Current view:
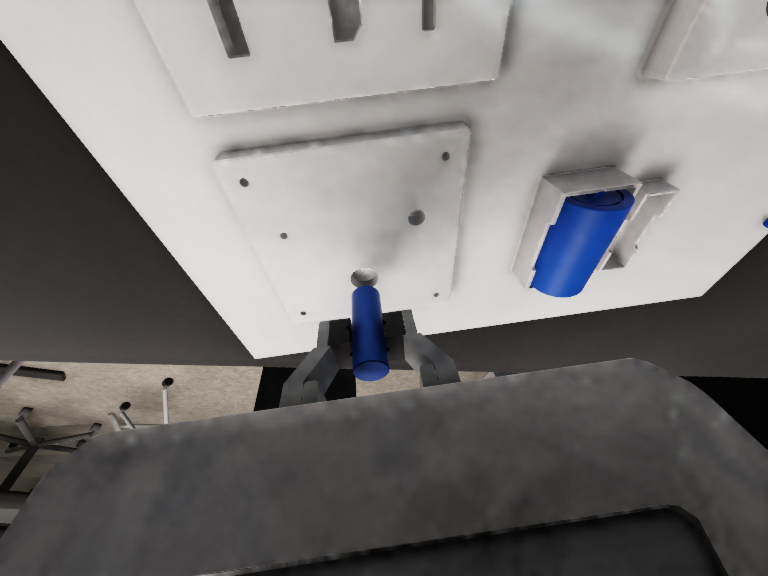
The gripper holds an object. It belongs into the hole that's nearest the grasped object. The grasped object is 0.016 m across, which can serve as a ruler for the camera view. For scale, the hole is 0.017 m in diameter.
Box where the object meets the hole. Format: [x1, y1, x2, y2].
[280, 220, 470, 410]
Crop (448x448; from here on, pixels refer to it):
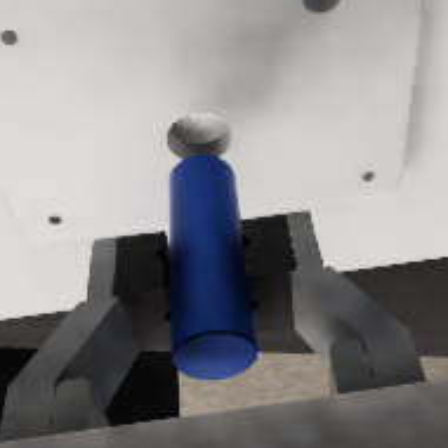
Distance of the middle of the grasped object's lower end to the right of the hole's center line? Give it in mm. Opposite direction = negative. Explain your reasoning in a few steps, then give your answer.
Leading end at (201, 179), hole at (200, 138)
Gap along the axis ≈ 16.6 mm
Pushed straight in, it lands at (198, 132)
Its miss has a component of 1.6 px to the left
Scale that way ≈ 3.86 px/mm
Offset = 1.6 / 3.86 = 0.4 mm
So: -0.4
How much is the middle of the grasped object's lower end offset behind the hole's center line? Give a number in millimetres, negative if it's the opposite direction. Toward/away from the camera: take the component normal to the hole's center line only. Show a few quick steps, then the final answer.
Leading end at (201, 179), hole at (200, 138)
Gap along the axis ≈ 16.6 mm
Pushed straight in, it lands at (198, 132)
Its miss has a component of 6.1 px toward the viewer
Scale that way ≈ 2.85 px/mm
Offset = 6.1 / 2.85 = 2.1 mm
So: -2.1
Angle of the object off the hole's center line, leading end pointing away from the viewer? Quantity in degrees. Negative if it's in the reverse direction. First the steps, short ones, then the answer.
If it were straight, the object would be seen about 46° from end-on
It's seen about 42° from end-on
Its rear end leans 46 - 42 = 4° toward the viewer, so its leading end points away from the viewer
So: 4
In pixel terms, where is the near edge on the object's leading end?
(199, 153)
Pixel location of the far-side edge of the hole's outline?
(202, 162)
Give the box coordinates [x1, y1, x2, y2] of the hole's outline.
[167, 113, 233, 162]
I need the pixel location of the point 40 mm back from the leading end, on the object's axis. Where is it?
(212, 317)
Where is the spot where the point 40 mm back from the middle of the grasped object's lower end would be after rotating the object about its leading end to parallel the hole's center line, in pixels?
(214, 325)
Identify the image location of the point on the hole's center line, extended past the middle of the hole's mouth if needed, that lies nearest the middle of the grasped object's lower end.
(204, 185)
